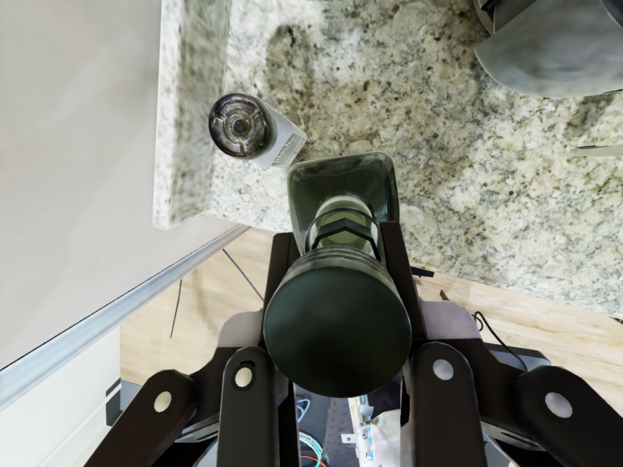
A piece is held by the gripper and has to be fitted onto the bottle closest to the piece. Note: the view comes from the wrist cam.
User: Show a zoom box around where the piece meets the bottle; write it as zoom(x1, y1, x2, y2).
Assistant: zoom(260, 200, 440, 380)
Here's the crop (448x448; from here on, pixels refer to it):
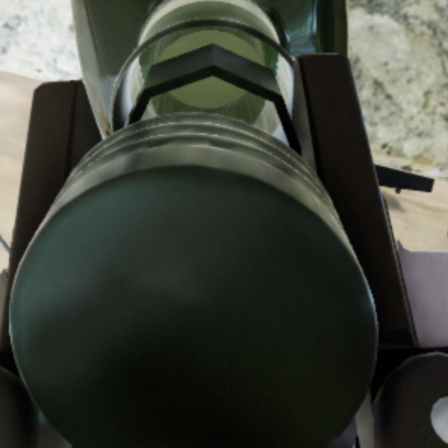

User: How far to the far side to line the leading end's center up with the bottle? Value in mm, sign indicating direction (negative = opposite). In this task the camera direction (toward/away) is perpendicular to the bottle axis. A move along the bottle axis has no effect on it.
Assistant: -2.6

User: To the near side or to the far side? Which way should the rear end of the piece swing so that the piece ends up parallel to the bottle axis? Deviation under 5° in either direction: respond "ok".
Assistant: ok

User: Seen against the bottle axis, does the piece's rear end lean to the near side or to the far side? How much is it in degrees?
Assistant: Near side, 3°

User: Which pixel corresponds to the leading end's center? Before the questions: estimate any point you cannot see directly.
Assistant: x=192, y=247

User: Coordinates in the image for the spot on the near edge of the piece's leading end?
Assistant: x=194, y=109

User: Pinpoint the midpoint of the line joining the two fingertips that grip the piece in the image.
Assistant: x=191, y=105

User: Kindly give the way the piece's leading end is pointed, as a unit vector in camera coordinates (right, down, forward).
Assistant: [0.12, -0.23, 0.97]

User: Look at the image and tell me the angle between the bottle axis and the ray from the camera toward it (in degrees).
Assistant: 22°

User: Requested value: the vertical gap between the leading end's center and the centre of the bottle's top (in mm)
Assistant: 19.7 mm

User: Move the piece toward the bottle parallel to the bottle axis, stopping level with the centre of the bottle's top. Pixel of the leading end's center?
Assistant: x=195, y=174
